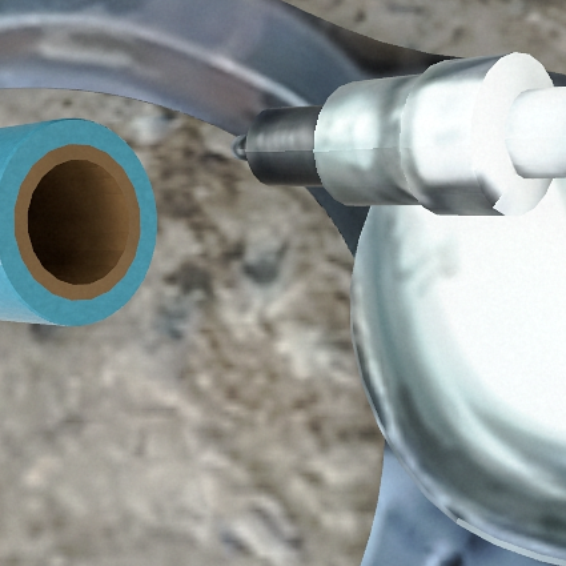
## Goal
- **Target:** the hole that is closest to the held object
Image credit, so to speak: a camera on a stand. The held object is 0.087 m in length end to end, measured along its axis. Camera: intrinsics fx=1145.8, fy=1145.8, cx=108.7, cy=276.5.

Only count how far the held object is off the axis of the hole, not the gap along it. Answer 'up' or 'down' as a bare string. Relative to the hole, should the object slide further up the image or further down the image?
down

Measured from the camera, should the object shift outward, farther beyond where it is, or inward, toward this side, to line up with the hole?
Inward

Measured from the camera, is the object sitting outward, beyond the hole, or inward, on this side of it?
Outward

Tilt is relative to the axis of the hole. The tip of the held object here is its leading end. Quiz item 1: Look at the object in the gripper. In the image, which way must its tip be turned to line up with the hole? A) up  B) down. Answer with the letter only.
B

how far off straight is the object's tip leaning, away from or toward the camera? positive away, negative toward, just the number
-2°

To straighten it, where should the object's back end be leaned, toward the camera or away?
It should be leaned toward the camera.
